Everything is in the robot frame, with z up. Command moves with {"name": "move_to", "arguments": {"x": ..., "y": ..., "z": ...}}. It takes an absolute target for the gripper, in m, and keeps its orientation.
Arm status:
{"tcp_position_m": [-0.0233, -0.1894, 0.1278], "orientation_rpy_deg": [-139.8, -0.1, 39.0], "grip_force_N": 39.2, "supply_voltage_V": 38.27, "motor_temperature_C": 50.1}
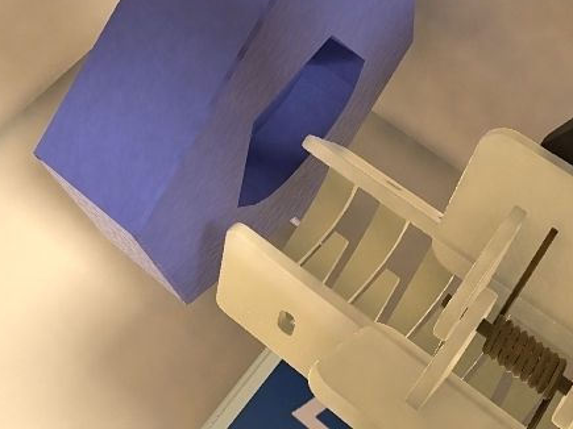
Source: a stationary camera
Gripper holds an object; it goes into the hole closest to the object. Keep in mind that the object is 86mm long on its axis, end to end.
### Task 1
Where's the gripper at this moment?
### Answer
[-0.0233, -0.1894, 0.1278]

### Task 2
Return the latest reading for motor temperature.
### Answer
50.1 C
